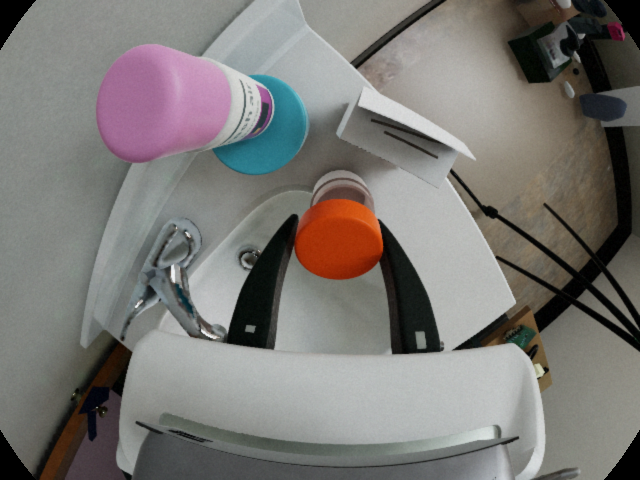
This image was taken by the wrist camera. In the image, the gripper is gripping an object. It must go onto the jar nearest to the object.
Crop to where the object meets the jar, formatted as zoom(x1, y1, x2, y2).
zoom(270, 150, 420, 300)
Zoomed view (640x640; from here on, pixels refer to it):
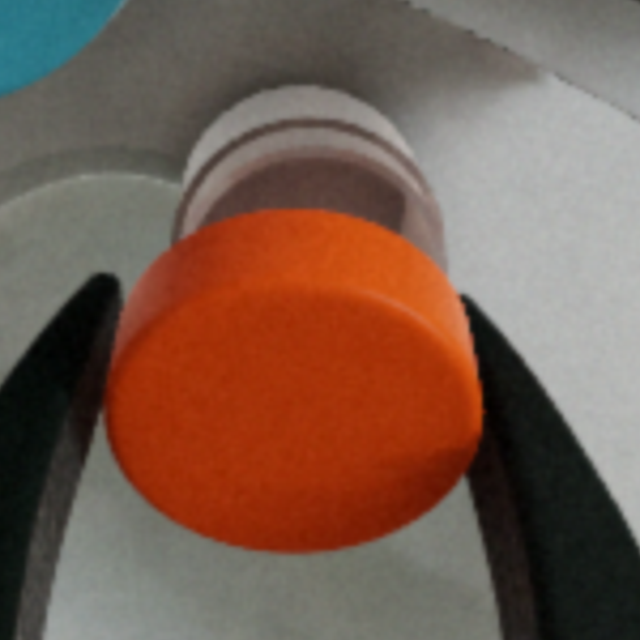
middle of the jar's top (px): (312, 279)
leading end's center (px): (293, 357)
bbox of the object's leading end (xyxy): [116, 208, 470, 478]
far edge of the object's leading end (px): (310, 479)
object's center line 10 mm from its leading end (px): (293, 401)
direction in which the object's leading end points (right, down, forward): [0.06, -0.66, 0.74]
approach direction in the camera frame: [0.03, -0.44, 0.90]
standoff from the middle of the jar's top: 34.6 mm
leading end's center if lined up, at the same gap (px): (323, 357)
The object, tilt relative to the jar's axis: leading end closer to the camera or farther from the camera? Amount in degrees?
15.4° closer
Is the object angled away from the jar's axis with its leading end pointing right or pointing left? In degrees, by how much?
3.7° right
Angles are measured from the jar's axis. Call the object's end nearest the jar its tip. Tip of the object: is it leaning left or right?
Right.
